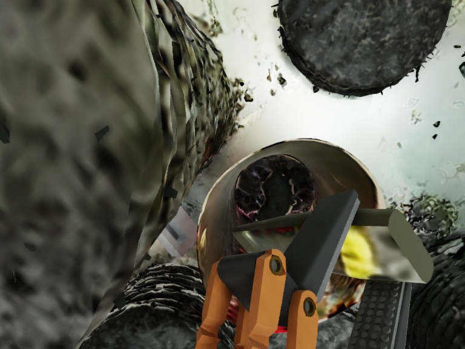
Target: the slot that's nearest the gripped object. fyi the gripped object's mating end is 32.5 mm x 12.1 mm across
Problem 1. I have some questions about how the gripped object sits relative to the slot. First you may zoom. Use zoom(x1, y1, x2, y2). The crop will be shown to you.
zoom(130, 129, 350, 349)
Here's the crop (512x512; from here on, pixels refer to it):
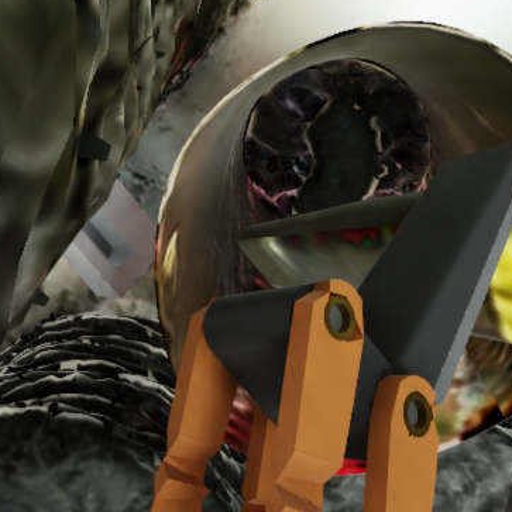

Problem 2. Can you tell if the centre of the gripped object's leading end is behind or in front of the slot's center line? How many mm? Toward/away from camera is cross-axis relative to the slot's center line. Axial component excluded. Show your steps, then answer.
Leading end at [263, 256], slot at [106, 237]
Gap along the axis ≈ 134.7 mm
Pushed straight in, it lands at [117, 256]
Its miss has a component of 11.4 px away from the viewer
Scale that way ≈ 1.67 px/mm
Offset = 11.4 / 1.67 = 6.8 mm
So: Behind, 6.8 mm

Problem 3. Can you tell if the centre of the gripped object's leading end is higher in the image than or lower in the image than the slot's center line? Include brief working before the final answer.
Leading end at [263, 256], slot at [106, 237]
Gap along the axis ≈ 134.7 mm
Pushed straight in, it lands at [117, 256]
Its miss has a component of 19.6 px toward the bottom of the picture
Scale that way ≈ 1.84 px/mm
Offset = 19.6 / 1.84 = 10.7 mm
So: Lower

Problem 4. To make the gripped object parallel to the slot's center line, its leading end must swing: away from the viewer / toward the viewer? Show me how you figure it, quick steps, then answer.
Leading end at [263, 256]
50 mm back along its center line: [342, 259]
If it were straight, that would be at [353, 256]
The difference has a component of 10.8 px toward the viewer
At about 2.19 px/mm, that's 10.8 / 2.19 = 4.9 mm
Its back end leans asin(4.9 / 50) = 6° that way, so its leading end points away from the viewer
So: Toward

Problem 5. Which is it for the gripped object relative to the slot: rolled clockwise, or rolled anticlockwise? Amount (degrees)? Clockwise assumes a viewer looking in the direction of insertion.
0 degrees

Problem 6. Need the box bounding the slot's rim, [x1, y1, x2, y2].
[80, 207, 131, 266]

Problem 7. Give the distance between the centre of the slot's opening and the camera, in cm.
38.0 cm

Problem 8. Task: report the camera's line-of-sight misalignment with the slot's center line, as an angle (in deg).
24 degrees

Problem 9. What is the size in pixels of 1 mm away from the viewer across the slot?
1.7

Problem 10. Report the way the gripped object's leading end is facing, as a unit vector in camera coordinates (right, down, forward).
[-0.49, 0.17, 0.85]
